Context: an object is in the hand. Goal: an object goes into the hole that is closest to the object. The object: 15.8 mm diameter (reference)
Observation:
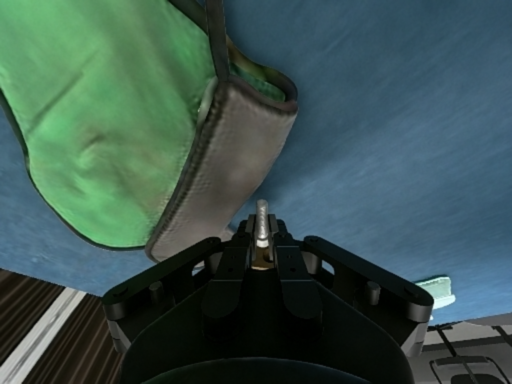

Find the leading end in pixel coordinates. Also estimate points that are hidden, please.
x=262, y=241
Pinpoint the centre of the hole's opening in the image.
x=270, y=255
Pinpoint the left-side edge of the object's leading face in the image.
x=254, y=242
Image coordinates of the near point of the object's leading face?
x=263, y=247
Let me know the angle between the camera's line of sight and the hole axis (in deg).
31.7°
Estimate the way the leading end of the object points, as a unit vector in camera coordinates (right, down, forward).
[0.04, 0.80, 0.60]
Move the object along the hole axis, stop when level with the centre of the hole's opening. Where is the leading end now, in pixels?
x=265, y=253
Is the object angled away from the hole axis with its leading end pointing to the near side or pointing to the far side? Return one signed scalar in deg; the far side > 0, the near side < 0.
-0.9
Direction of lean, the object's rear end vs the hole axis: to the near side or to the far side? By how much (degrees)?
far side, 0.9°
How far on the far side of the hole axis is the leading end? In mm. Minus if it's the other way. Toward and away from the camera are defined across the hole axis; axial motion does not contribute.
3
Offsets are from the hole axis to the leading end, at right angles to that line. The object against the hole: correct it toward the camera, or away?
toward the camera
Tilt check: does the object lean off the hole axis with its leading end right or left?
left
